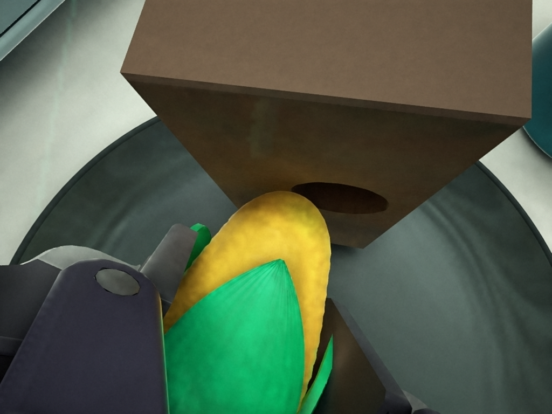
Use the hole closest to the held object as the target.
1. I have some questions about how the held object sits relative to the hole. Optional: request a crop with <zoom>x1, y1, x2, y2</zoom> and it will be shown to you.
<zoom>170, 50, 510, 390</zoom>
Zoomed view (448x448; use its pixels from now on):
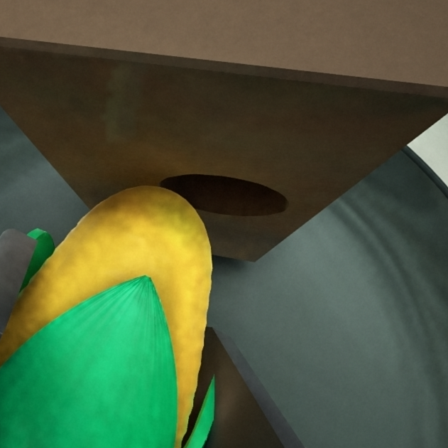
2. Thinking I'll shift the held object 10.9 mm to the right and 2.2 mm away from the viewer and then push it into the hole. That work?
Not yet. Tilt the held object's rear end 11 degrees to the right and 3 degrees away from the viewer, pivoting on its leading end. Then make that move, and slide it straight in.
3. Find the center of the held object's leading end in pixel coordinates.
x=168, y=192
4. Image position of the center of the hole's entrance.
x=220, y=197
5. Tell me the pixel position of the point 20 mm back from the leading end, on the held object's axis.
x=131, y=282
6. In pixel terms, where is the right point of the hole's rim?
x=287, y=208
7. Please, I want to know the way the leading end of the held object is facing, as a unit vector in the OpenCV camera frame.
[0.38, -0.89, 0.25]
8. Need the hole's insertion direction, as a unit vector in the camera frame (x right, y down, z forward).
[0.19, -0.95, 0.23]
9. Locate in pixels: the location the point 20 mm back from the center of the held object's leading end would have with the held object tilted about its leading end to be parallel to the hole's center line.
x=150, y=288
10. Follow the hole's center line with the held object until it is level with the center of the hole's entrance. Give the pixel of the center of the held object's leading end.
x=169, y=186
